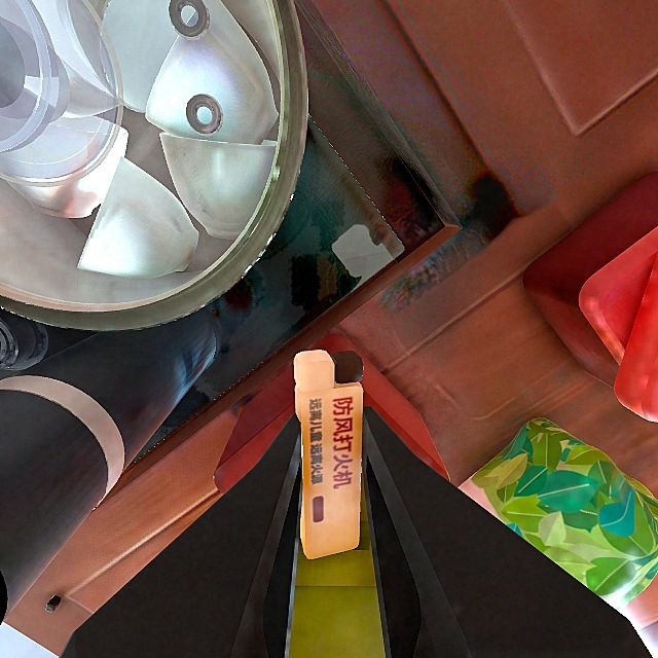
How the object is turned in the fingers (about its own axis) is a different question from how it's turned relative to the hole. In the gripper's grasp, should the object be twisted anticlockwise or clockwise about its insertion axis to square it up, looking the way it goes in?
Clockwise

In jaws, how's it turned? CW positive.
-14°

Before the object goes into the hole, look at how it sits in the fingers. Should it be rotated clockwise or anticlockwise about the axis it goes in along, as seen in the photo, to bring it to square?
It should be rotated clockwise.

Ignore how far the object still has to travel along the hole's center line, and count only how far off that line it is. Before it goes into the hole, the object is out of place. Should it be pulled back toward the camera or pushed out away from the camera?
Pushed out

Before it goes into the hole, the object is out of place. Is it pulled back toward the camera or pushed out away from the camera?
Pulled back

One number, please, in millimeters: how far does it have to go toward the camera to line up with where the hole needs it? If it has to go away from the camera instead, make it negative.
-5 mm

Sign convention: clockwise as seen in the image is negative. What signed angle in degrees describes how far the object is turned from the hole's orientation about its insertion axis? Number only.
15

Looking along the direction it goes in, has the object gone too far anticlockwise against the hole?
Yes

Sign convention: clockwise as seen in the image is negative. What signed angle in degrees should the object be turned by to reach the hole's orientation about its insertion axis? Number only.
-15

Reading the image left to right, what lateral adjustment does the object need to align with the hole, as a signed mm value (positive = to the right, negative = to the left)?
+5 mm
